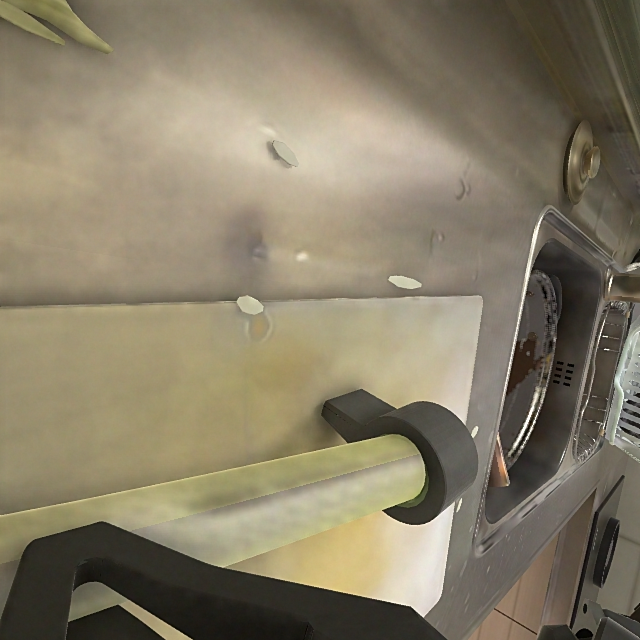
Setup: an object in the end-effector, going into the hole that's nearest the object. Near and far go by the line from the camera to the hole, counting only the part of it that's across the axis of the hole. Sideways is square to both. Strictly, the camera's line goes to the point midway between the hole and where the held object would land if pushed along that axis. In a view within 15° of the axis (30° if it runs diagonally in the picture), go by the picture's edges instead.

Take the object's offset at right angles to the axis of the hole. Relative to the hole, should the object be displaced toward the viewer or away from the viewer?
Away from the viewer

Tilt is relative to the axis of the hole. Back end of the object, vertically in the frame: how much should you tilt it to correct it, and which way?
10°, down

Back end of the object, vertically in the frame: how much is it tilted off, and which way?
10°, up

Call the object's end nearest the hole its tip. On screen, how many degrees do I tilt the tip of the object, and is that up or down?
10°, up
